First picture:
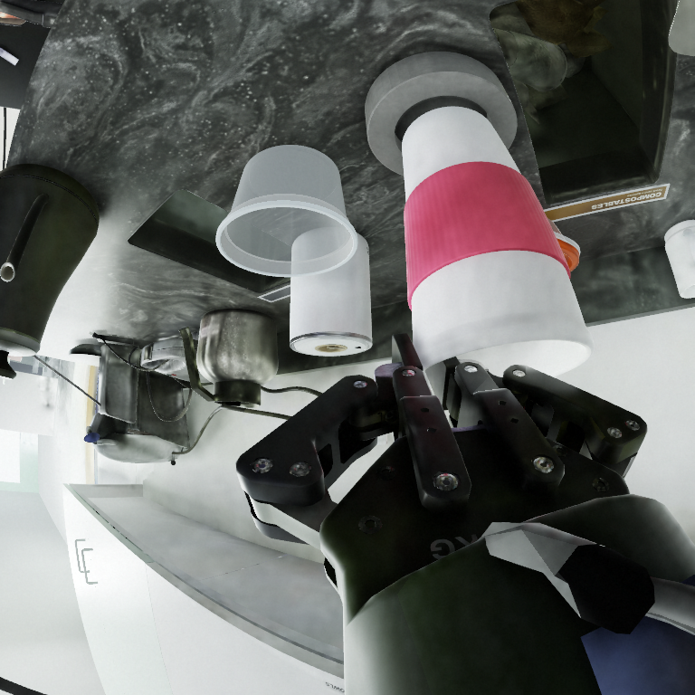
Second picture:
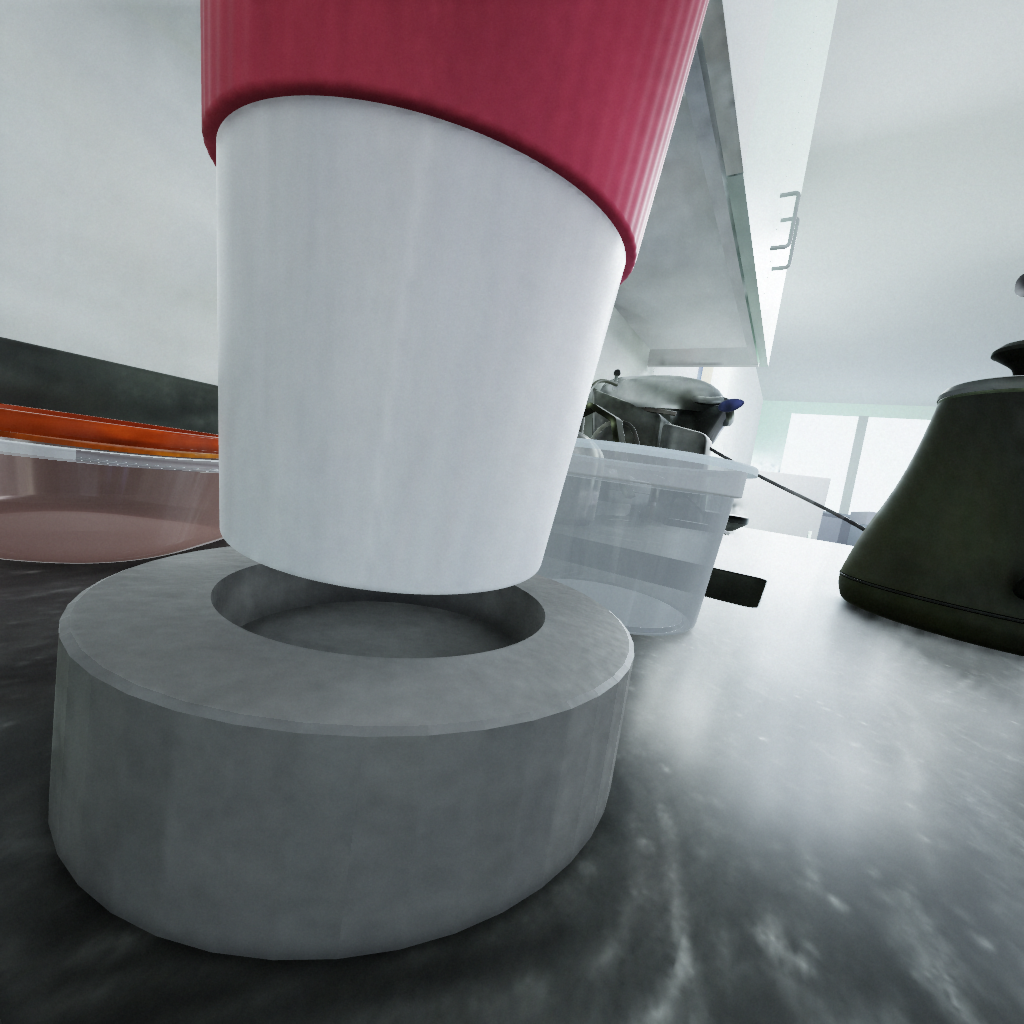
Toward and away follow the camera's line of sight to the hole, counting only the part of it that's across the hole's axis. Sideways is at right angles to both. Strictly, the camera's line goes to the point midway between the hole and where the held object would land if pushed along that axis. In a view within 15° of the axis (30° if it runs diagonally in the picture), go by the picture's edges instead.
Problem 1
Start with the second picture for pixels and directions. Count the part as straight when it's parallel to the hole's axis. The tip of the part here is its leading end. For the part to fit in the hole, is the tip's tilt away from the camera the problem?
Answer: Yes
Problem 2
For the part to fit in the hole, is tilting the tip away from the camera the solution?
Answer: No
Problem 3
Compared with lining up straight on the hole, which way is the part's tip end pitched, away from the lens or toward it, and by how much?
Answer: Away from the lens, 5°
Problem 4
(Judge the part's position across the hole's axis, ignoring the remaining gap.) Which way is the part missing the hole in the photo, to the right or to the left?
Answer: It's missing it to the left.
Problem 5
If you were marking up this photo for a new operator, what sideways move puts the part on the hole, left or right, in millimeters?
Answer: Right, 1.3 mm
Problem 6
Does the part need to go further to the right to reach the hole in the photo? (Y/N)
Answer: Y
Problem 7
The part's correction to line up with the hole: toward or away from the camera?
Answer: Away
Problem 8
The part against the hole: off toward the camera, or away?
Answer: toward the camera
